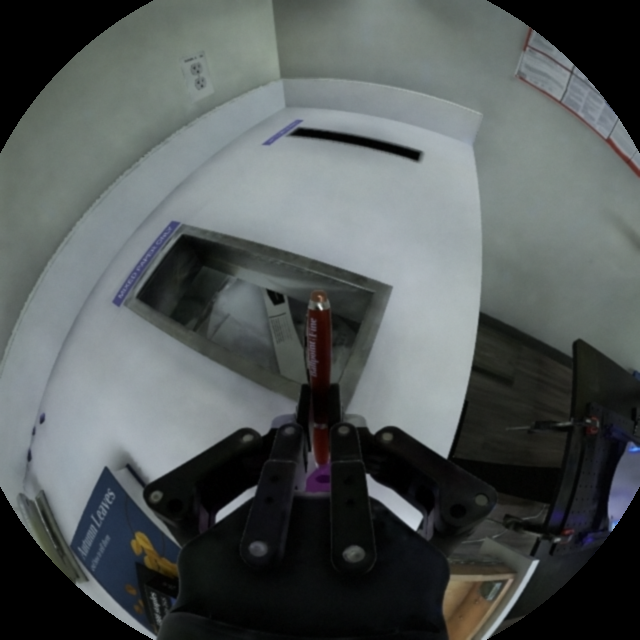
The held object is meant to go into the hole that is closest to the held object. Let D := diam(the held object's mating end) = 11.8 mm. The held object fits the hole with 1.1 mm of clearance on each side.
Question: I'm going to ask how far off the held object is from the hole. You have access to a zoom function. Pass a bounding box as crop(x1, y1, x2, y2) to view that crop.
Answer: crop(270, 410, 370, 510)
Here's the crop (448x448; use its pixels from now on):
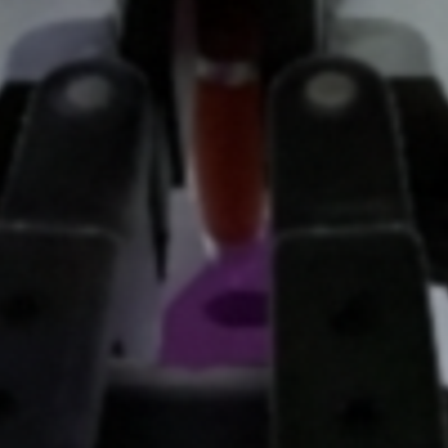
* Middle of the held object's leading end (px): (234, 278)
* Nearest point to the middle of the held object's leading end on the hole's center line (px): (245, 294)
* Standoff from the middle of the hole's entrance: 2.9 mm
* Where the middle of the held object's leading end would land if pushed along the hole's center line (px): (234, 292)
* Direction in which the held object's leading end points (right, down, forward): [0.01, 0.95, 0.32]
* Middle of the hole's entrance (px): (245, 309)

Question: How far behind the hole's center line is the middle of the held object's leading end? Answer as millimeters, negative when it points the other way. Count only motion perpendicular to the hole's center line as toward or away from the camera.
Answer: 6.3

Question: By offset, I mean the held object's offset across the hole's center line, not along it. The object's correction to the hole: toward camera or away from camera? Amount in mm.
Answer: Toward camera, 6.3 mm.

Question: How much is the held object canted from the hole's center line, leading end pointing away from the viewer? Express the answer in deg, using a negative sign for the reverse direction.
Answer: 27.2

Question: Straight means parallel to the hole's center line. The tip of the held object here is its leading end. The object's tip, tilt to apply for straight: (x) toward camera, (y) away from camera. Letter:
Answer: x

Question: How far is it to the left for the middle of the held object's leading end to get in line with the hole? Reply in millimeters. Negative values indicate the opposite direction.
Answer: -1.9
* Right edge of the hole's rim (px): (289, 308)
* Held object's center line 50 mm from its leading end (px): (233, 71)
